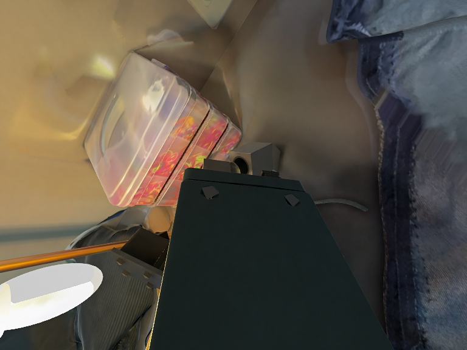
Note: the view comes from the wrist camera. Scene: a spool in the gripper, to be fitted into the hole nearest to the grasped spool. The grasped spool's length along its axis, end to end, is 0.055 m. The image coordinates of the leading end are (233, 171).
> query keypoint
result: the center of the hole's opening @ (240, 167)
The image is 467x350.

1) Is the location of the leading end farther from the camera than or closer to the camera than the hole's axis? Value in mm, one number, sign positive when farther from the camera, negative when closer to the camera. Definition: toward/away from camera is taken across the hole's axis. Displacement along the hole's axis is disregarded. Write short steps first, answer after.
Leading end at (233, 171), hole at (240, 167)
Gap along the axis ≈ 17.1 mm
Pushed straight in, it lands at (243, 165)
Its miss has a component of 3.4 px closer to the camera
Scale that way ≈ 0.64 px/mm
Offset = 3.4 / 0.64 = 5.3 mm
=> -5.3
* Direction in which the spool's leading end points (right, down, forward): [0.66, -0.38, 0.64]
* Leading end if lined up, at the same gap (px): (230, 172)
